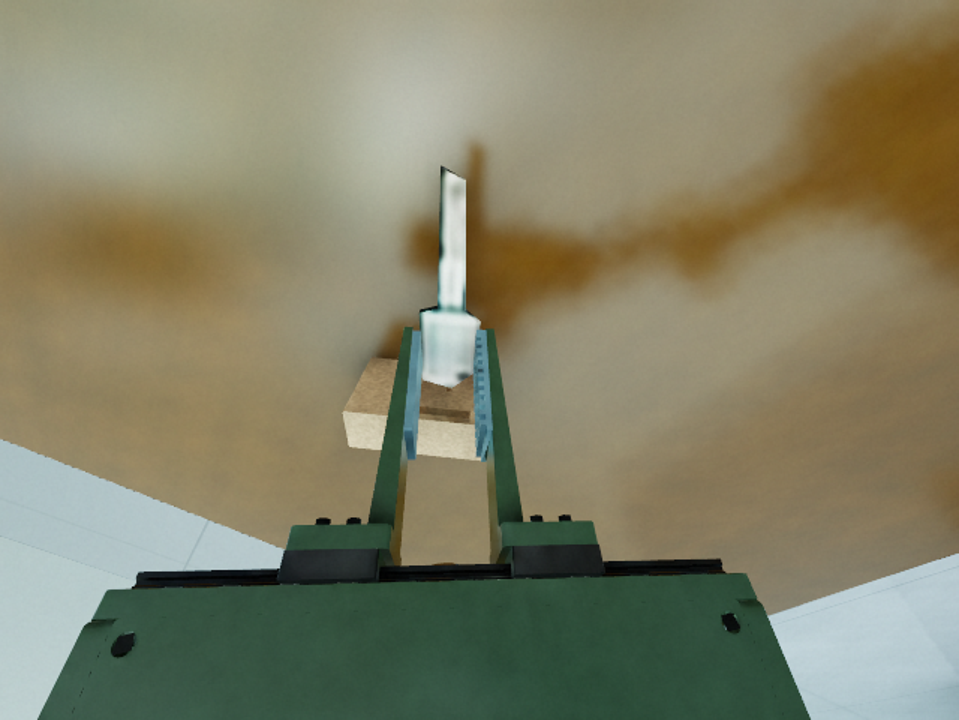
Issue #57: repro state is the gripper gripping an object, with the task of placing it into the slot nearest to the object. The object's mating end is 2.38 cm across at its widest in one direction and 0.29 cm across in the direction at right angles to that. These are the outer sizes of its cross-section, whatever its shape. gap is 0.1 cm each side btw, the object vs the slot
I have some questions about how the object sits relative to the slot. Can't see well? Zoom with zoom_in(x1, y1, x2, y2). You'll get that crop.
zoom_in(300, 210, 560, 470)
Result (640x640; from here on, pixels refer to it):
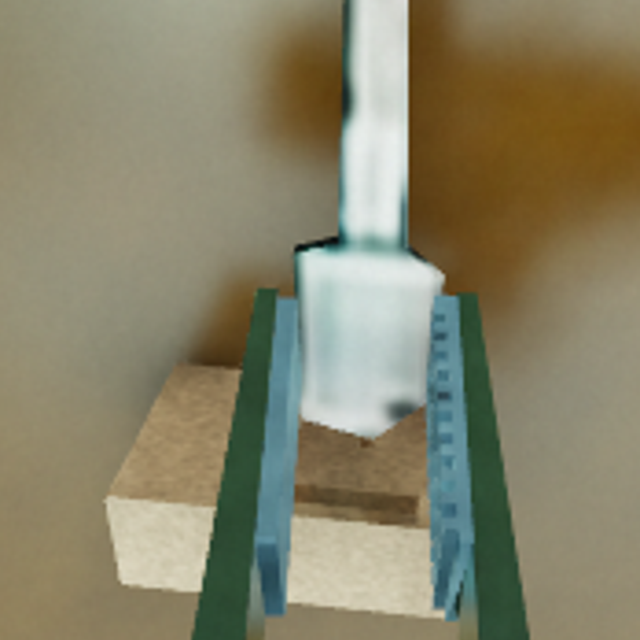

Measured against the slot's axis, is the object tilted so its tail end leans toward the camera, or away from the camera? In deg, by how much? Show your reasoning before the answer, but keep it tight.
If it were straight, the object would be seen about 50° from end-on
It's seen about 50° from end-on
Its tail end leans 50 - 50 = 0°
Answer: 0°

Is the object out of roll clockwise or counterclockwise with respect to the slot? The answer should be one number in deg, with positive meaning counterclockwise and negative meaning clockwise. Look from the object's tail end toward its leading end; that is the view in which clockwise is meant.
3

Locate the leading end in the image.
(364, 433)

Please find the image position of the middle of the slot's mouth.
(352, 498)

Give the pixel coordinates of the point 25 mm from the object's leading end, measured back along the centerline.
(365, 320)

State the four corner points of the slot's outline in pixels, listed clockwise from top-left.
(290, 483), (419, 496), (416, 514), (285, 500)

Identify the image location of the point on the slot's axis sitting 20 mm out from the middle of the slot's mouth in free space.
(353, 419)

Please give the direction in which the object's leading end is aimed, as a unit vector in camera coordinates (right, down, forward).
[-0.06, 0.81, 0.59]

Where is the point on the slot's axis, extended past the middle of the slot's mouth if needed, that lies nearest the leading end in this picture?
(353, 432)

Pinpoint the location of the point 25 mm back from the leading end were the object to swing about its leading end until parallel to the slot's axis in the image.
(366, 320)
